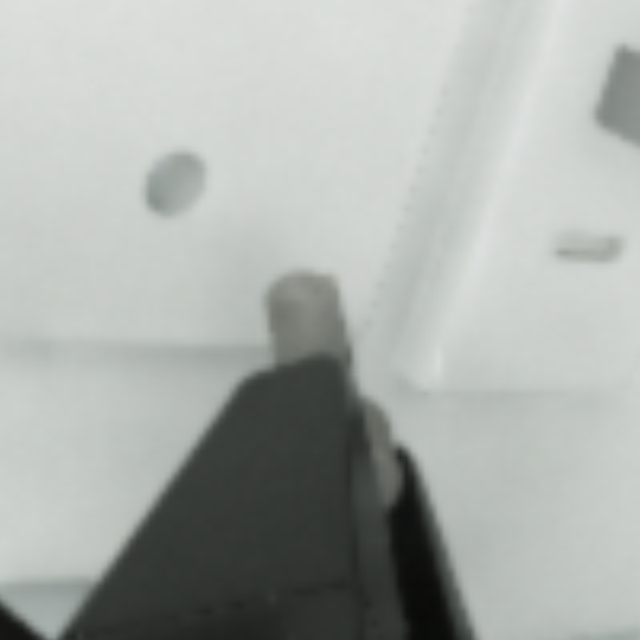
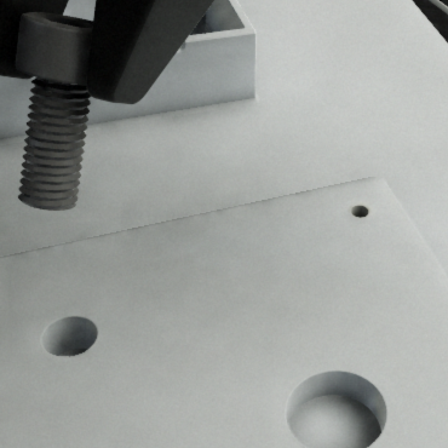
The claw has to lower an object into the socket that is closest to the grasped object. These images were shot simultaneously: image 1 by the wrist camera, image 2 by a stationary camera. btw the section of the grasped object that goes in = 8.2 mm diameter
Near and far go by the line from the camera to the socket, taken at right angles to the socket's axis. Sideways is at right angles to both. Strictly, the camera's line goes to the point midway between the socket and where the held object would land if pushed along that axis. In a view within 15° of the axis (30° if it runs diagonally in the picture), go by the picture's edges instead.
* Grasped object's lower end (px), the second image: (47, 202)
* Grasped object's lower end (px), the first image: (301, 295)
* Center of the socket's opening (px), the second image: (69, 335)
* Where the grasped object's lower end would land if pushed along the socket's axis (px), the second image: (73, 332)
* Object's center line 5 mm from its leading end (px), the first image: (307, 327)
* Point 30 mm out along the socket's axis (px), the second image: (44, 213)
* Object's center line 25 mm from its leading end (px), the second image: (67, 41)
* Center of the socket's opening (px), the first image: (176, 184)
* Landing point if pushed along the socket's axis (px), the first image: (170, 186)
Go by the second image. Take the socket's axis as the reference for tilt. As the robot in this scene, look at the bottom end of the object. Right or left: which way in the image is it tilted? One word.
left
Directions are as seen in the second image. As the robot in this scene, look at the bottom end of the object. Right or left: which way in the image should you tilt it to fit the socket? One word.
right
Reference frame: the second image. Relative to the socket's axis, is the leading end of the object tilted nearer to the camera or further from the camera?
Nearer
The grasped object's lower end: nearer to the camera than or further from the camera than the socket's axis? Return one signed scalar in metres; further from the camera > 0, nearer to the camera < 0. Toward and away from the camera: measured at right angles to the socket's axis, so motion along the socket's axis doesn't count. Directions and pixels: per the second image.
0.0004
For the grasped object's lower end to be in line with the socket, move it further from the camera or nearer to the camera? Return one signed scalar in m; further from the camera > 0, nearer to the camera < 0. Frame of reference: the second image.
-0.0004
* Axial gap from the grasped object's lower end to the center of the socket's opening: 0.0317 m
